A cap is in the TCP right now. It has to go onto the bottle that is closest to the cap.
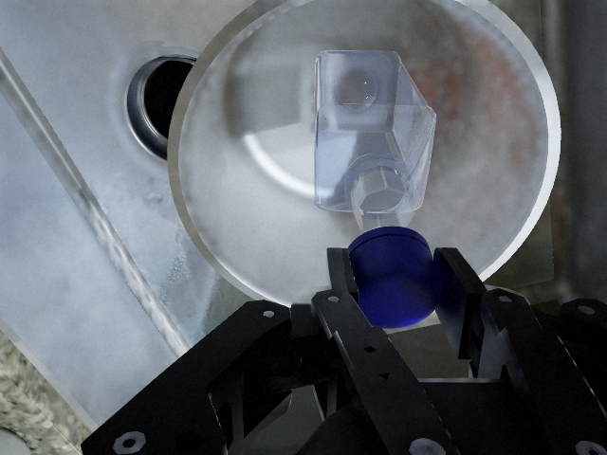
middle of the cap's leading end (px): x=386, y=258
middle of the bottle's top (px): x=384, y=213
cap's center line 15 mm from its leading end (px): x=393, y=289
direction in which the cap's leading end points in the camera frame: [-0.01, -0.66, 0.76]
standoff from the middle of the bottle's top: 32.1 mm
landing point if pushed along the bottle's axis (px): x=377, y=213

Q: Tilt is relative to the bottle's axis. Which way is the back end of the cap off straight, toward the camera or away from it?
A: Away from the camera, by 8.4°.

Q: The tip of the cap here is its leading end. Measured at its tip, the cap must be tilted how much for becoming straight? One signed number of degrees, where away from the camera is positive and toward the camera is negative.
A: +8.4°
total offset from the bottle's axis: 3.0 mm
